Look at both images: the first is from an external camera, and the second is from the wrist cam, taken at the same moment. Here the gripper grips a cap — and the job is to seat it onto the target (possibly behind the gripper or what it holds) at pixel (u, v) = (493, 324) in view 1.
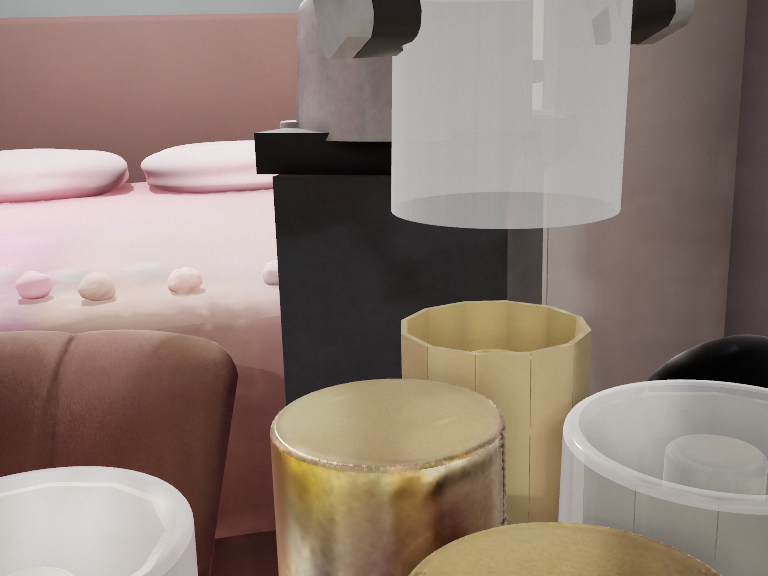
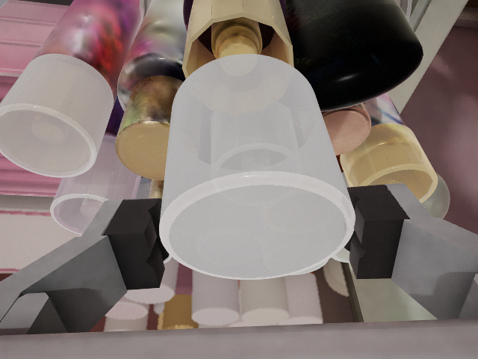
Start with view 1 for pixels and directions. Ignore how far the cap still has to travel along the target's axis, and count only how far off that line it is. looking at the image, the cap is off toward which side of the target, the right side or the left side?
the right side
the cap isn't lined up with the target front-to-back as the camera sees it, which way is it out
forward, toward the camera
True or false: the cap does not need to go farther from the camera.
False
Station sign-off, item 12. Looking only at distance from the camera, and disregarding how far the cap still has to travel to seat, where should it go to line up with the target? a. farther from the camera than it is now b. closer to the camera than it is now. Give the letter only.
a
